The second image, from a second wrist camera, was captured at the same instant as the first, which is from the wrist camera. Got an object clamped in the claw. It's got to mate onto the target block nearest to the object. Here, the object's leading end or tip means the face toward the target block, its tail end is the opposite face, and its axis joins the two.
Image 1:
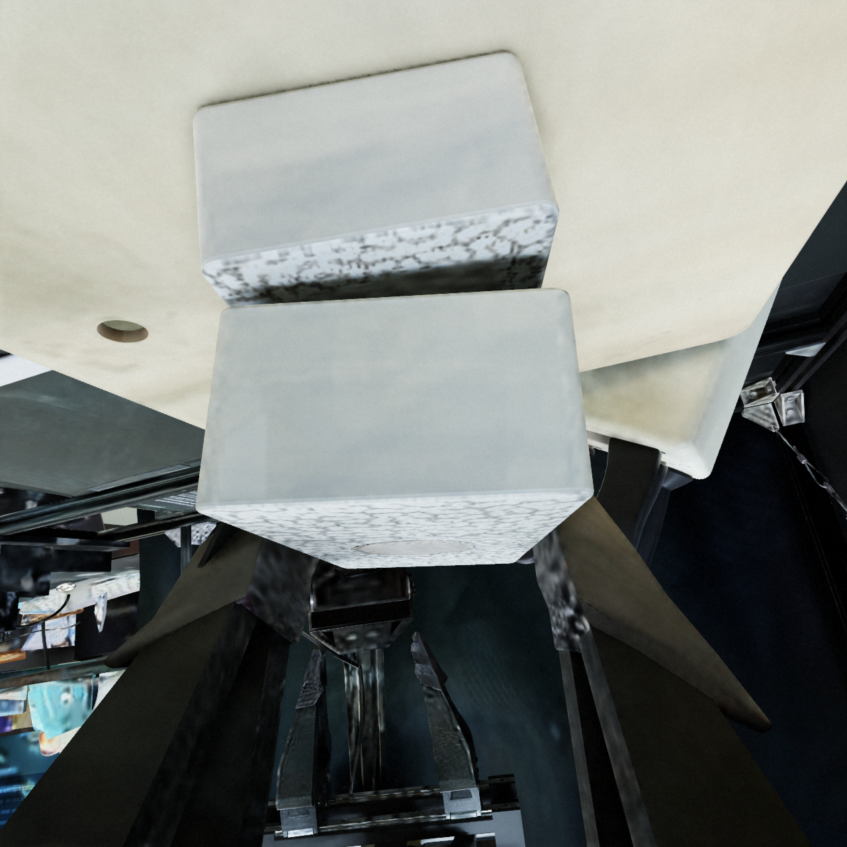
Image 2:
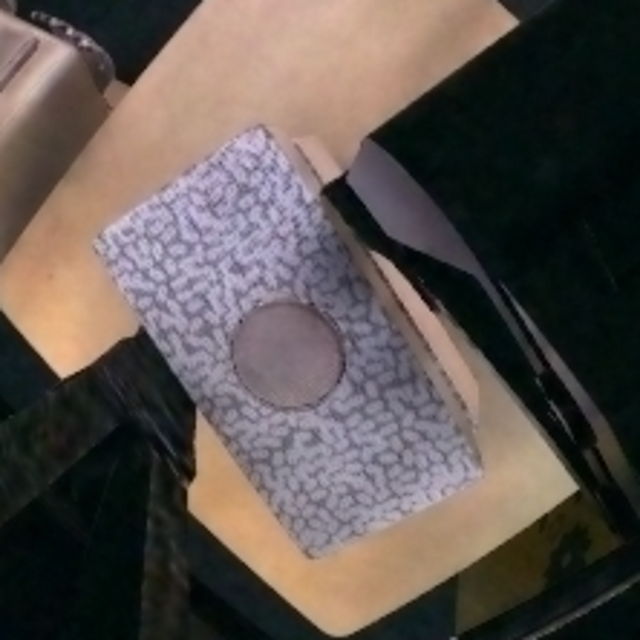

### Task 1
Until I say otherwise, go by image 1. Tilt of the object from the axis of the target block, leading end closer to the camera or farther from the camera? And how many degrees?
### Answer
farther, 1°
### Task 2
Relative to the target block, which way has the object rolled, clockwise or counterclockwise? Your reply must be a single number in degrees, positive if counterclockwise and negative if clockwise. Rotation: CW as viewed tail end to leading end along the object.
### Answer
-1
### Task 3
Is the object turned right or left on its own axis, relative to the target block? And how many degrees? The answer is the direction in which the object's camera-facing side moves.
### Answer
right, 1°
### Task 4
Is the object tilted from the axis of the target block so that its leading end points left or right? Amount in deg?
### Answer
right, 6°
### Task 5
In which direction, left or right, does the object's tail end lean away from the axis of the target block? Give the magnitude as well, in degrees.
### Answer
left, 6°
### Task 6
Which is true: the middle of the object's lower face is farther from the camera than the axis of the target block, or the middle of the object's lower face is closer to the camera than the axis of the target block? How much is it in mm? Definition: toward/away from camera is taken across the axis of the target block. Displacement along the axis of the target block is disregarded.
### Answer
farther, 3 mm
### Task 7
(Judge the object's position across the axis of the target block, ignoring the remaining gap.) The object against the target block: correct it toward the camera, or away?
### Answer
toward the camera
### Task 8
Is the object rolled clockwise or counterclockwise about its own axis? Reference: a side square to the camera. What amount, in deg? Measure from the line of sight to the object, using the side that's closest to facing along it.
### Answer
counterclockwise, 4°
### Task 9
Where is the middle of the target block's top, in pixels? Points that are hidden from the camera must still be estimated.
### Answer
(410, 376)
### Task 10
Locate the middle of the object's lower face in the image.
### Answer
(415, 414)
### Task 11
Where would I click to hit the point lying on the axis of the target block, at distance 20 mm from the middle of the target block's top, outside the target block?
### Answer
(428, 500)
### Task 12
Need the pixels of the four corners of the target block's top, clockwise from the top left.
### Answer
(184, 263), (568, 200), (509, 425), (343, 451)
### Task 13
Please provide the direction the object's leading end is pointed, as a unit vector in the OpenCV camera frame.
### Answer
[-0.03, -0.94, 0.33]
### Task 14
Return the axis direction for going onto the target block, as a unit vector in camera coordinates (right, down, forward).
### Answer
[-0.14, -0.94, 0.31]
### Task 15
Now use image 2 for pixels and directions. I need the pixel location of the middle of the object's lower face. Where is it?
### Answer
(303, 329)
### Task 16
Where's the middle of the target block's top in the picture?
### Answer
(317, 334)
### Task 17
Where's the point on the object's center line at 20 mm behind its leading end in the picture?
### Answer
(289, 362)
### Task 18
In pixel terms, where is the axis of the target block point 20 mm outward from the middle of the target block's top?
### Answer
(293, 370)
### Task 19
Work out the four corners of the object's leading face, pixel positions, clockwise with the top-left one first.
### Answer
(132, 227), (282, 123), (472, 428), (319, 506)
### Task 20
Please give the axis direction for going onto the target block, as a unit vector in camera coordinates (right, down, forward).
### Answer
[0.29, -0.19, 0.94]
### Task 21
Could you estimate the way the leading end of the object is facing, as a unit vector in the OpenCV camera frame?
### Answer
[0.19, -0.15, 0.97]
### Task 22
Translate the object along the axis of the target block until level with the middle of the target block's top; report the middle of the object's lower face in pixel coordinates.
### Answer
(309, 321)
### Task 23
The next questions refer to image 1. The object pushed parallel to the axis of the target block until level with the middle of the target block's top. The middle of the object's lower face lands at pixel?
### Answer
(410, 383)
